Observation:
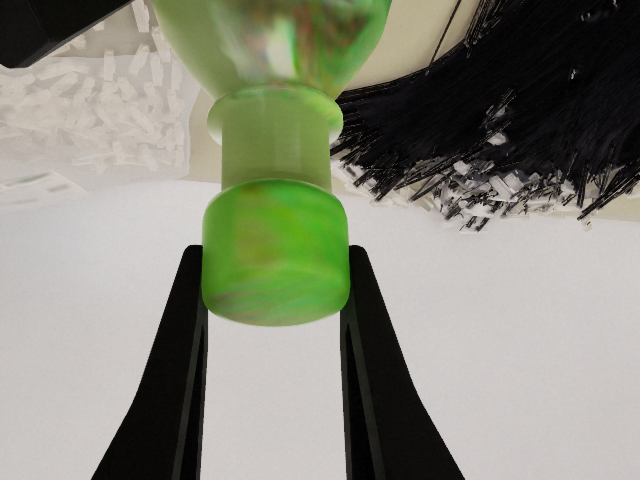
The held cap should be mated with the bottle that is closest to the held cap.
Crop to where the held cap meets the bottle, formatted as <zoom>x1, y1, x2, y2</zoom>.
<zoom>140, 100, 400, 360</zoom>
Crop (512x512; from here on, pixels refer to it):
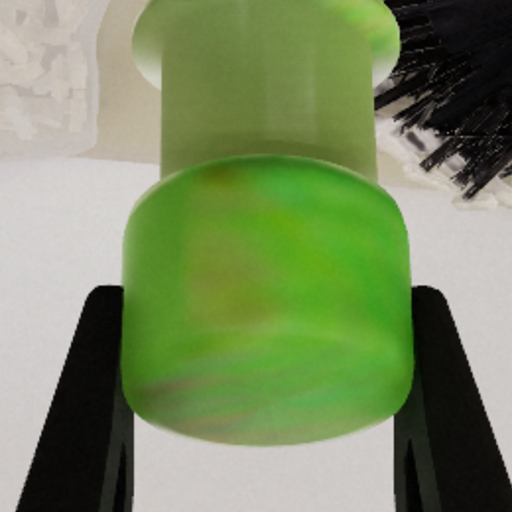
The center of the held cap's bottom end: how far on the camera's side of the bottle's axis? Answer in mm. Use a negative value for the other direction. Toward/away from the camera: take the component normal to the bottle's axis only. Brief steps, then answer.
Leading end at (266, 234), bottle at (269, 186)
Gap along the axis ≈ 7.3 mm
Pushed straight on, it lands at (266, 172)
Its miss has a component of 13.9 px toward the camera
Scale that way ≈ 3.77 px/mm
Offset = 13.9 / 3.77 = 3.7 mm
So: 3.7
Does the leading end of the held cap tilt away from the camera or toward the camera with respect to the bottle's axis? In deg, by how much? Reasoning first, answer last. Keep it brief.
If it were straight, the held cap would be seen about 68° from end-on
It's seen about 58° from end-on
Its rear end leans 68 - 58 = 10° toward the camera, so its leading end points away from the camera
So: 10 deg away
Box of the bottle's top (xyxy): [159, 138, 378, 227]
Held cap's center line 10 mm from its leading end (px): (267, 317)
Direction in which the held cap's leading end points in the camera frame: [-0.04, -0.87, 0.49]
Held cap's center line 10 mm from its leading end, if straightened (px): (267, 323)
